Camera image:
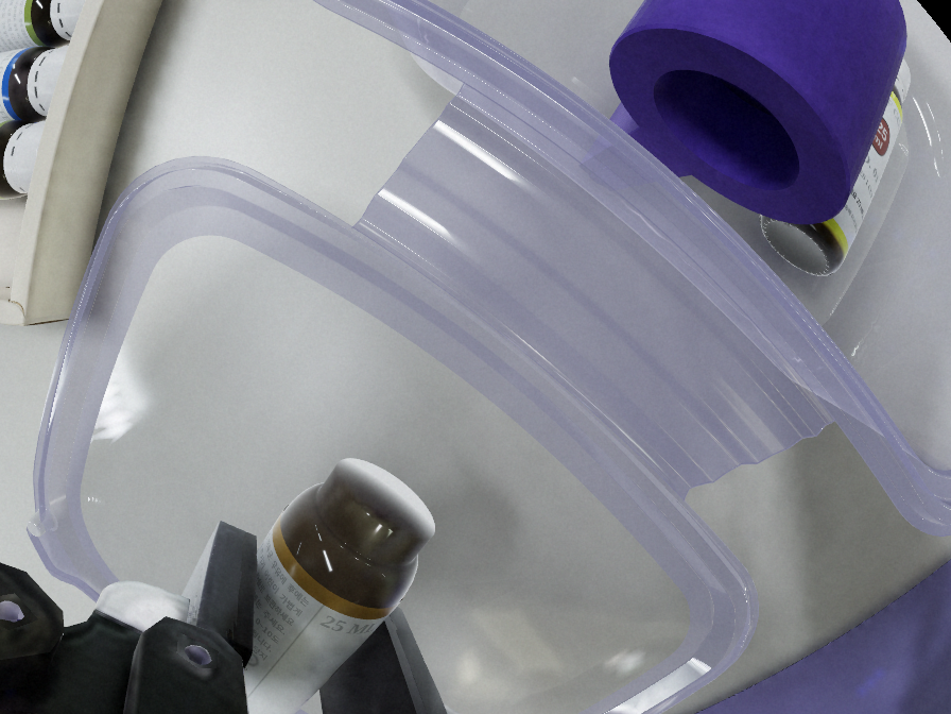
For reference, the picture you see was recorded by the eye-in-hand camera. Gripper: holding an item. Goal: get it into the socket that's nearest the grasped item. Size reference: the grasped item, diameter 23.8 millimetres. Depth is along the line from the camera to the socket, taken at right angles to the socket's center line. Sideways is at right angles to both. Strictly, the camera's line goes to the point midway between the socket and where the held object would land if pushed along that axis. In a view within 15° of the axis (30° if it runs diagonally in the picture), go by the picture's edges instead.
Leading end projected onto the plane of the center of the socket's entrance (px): [665, 86]
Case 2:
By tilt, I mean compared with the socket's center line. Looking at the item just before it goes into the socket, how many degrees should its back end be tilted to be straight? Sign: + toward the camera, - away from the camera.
+4°
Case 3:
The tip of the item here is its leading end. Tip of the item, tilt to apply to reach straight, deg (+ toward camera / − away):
-4°
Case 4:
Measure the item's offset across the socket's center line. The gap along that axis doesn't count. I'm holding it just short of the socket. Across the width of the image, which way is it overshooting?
To the left.
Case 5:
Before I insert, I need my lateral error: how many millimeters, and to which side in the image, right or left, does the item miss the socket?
11 mm, left
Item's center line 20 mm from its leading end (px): [319, 584]
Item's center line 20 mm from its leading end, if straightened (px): [319, 590]
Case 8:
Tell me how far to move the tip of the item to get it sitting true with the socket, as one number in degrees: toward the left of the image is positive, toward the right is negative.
2°
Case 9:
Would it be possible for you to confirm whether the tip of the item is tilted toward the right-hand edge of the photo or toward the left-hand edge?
It is tilted toward the right-hand edge.
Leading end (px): [386, 497]
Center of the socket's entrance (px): [725, 132]
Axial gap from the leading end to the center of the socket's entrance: 77 mm
